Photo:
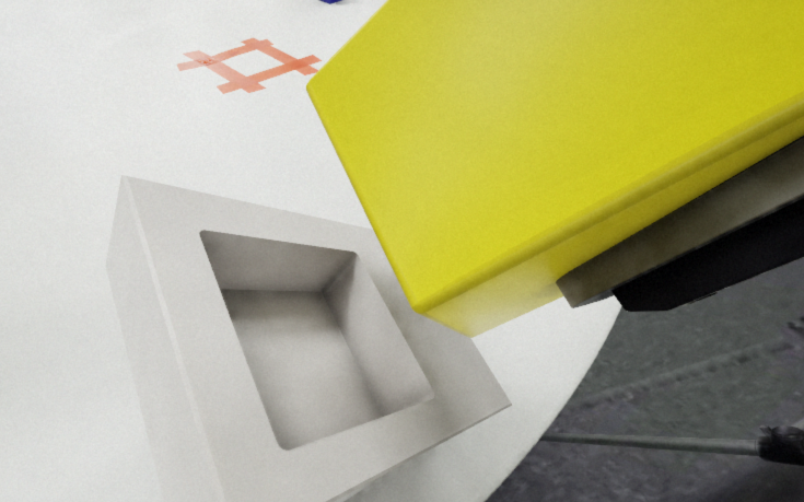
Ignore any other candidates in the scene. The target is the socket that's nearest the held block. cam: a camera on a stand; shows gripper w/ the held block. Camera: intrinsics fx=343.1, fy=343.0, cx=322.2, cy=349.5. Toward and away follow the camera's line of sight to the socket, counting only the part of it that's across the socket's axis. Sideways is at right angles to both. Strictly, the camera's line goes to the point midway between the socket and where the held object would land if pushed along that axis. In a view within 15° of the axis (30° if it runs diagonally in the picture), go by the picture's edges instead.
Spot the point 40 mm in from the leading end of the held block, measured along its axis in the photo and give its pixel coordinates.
x=601, y=101

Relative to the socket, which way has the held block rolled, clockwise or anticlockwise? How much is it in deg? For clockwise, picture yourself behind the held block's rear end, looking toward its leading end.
Anticlockwise, 0.5°

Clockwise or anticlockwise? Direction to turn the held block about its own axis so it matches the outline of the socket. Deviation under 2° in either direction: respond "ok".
ok

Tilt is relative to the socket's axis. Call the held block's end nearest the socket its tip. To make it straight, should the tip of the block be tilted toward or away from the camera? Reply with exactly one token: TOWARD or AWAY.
AWAY

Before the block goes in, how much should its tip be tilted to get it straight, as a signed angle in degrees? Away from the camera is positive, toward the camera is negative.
+13.9°

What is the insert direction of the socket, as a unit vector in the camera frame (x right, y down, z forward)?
[-0.54, 0.50, 0.68]

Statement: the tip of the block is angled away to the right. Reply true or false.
false

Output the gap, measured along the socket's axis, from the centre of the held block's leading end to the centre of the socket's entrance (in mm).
21.4 mm

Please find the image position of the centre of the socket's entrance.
x=330, y=322

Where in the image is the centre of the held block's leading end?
x=400, y=235

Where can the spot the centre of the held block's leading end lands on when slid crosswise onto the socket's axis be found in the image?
x=390, y=263

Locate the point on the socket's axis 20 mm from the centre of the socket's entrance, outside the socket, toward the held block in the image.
x=385, y=267

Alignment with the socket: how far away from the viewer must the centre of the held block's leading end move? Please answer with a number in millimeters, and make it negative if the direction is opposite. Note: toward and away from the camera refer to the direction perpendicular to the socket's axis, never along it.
-13.6

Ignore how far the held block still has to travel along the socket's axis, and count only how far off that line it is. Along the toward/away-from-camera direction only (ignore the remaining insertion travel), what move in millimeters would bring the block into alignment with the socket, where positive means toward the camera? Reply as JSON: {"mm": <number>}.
{"mm": 13.6}

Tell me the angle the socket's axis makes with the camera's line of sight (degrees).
51.6°

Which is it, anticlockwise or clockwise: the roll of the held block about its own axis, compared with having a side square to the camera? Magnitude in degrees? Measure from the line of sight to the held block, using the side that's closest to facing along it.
Clockwise, 27.0°

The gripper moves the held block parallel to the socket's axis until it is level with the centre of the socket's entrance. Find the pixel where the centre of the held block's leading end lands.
x=345, y=293

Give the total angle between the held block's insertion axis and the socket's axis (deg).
18.7°
